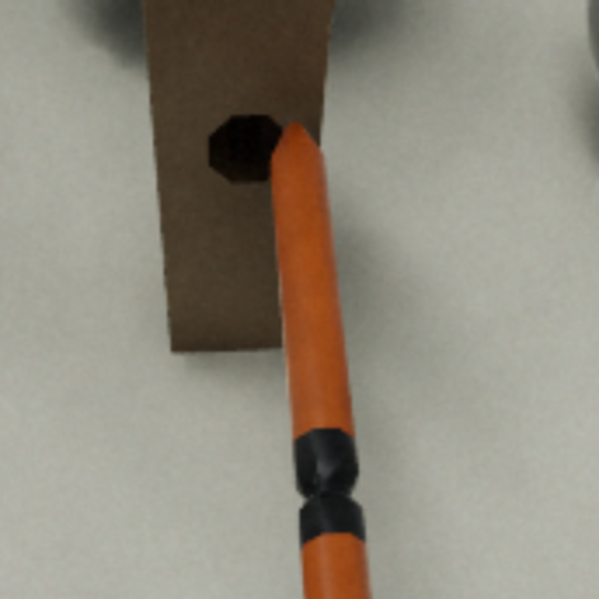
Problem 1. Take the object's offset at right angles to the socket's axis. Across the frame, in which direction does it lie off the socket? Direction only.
right
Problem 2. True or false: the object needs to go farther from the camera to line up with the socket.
True
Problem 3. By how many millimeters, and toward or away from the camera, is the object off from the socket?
4.4 mm toward the camera.
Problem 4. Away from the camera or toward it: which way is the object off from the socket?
toward
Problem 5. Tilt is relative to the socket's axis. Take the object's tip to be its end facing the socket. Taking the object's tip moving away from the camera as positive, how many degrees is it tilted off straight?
4°
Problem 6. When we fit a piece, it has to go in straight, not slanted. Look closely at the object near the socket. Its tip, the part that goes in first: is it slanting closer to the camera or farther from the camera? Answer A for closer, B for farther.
B
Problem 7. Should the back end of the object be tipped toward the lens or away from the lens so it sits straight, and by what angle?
Away from the lens, 4°
